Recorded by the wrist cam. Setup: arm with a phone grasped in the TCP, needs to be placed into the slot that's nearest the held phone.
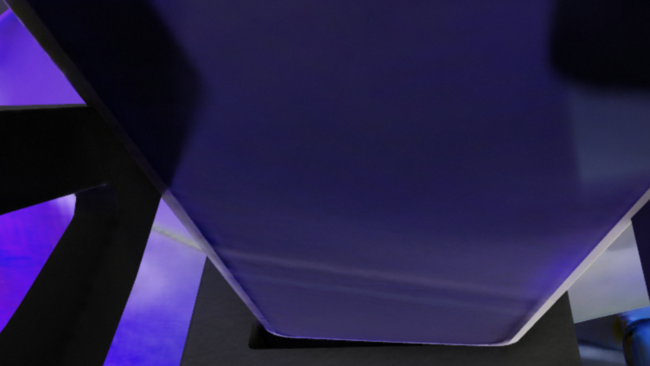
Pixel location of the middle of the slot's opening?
(369, 332)
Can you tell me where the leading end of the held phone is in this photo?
(392, 329)
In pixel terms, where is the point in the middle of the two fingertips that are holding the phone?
(403, 158)
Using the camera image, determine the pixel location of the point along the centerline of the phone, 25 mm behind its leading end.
(394, 307)
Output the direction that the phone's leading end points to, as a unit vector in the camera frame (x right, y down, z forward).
[-0.05, 0.38, 0.92]
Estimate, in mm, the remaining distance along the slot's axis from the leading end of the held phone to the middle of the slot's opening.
3.5 mm
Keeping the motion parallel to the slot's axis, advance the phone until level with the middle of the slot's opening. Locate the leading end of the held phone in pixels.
(393, 333)
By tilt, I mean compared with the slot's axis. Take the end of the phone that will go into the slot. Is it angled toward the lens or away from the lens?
Away from the lens
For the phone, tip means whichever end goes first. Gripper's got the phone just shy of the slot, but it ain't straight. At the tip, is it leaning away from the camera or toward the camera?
Away
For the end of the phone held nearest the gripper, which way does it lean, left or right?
right
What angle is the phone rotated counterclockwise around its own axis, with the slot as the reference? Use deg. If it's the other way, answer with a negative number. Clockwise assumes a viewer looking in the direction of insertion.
-2
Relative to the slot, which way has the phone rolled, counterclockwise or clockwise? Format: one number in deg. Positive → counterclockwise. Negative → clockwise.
-2
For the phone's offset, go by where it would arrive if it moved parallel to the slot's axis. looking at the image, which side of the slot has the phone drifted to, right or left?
right
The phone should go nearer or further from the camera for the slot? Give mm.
Further, 2.3 mm.
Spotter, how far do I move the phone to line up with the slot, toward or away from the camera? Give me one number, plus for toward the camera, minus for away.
-2.3 mm
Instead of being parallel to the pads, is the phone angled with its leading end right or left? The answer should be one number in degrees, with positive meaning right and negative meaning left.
1
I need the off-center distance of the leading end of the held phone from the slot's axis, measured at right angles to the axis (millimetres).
8.3
